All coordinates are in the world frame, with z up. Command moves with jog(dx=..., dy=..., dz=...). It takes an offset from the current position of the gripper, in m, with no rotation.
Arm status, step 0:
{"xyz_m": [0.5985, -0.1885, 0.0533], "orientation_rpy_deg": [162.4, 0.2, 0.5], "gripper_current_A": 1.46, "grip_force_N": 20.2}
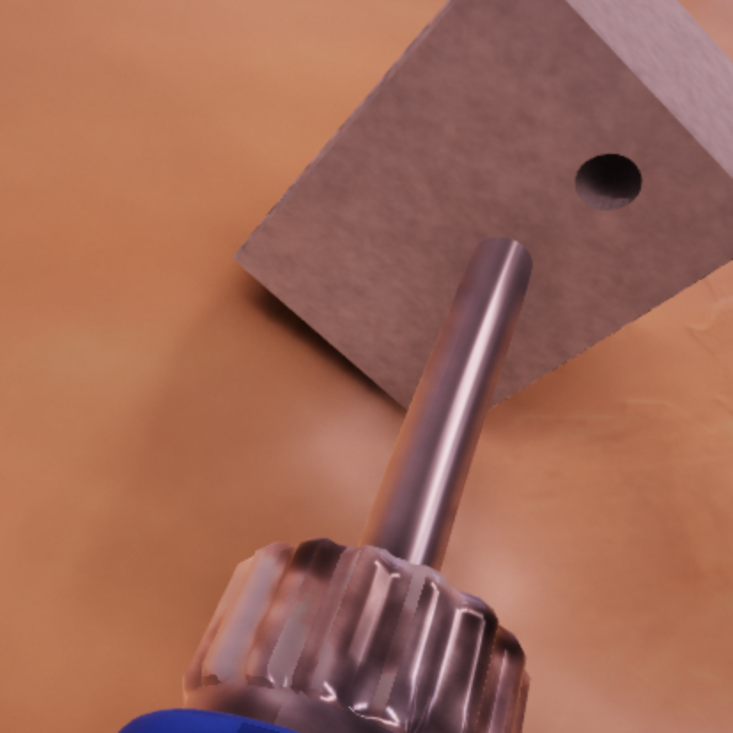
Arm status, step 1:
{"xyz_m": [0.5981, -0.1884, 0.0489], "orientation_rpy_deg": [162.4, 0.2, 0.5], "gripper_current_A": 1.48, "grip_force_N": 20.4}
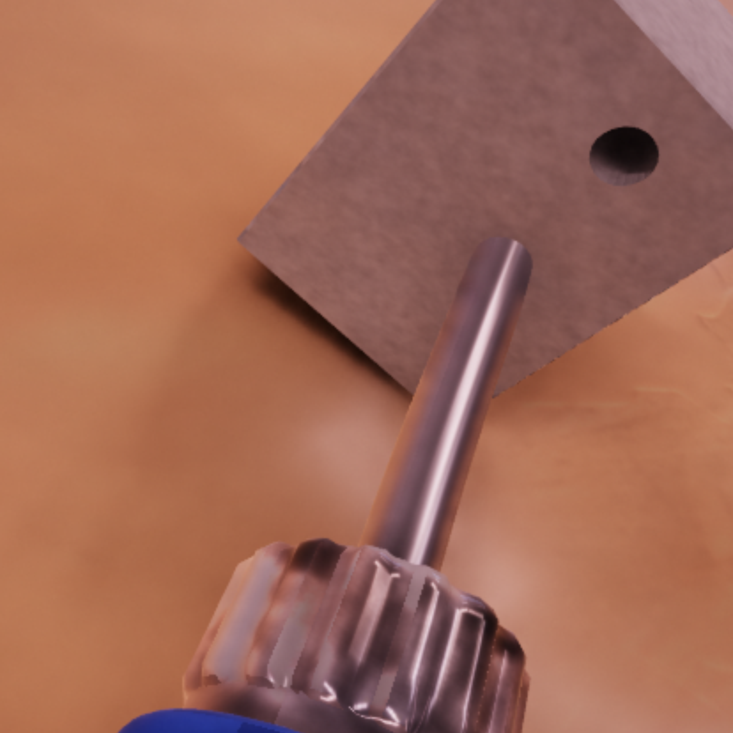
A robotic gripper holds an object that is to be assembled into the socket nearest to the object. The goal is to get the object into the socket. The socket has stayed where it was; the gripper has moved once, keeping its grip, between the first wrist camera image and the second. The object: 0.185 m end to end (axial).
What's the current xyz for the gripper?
[0.5981, -0.1884, 0.0489]
